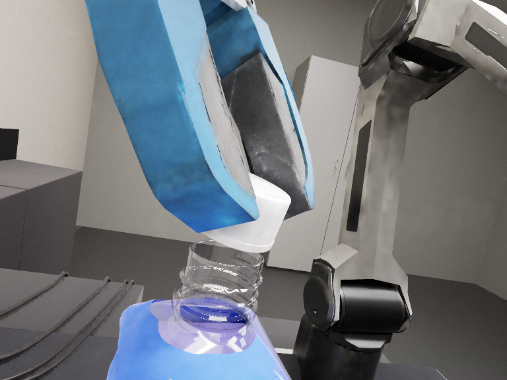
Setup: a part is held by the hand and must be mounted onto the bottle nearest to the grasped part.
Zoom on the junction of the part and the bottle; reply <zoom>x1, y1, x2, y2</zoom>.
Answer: <zoom>160, 160, 300, 300</zoom>
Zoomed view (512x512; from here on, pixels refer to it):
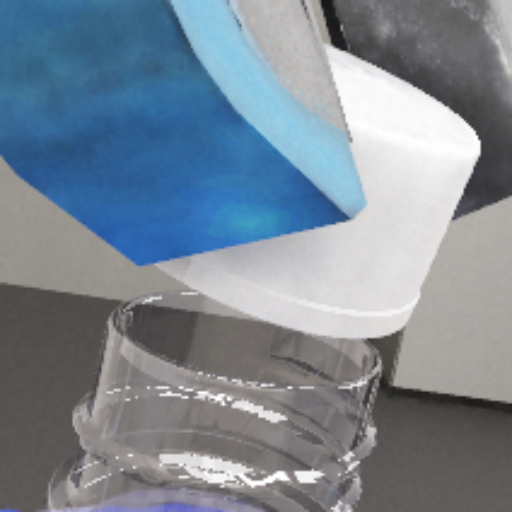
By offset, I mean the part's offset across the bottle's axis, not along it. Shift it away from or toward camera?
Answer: Toward
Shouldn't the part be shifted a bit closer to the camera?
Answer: Yes
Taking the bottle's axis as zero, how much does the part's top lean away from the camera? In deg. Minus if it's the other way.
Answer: -6
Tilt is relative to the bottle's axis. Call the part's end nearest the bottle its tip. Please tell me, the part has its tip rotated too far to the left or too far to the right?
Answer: Too far to the left.
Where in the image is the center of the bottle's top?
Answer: [248, 332]
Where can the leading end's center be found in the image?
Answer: [258, 246]
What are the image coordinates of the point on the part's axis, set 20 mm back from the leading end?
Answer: [322, 100]
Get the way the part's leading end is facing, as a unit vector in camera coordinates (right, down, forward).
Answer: [-0.40, 0.89, 0.21]
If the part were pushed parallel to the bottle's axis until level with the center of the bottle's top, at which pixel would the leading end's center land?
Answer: [243, 324]
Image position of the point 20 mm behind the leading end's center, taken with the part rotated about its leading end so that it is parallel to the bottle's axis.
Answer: [289, 87]
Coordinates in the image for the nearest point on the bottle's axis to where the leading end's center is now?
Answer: [264, 253]
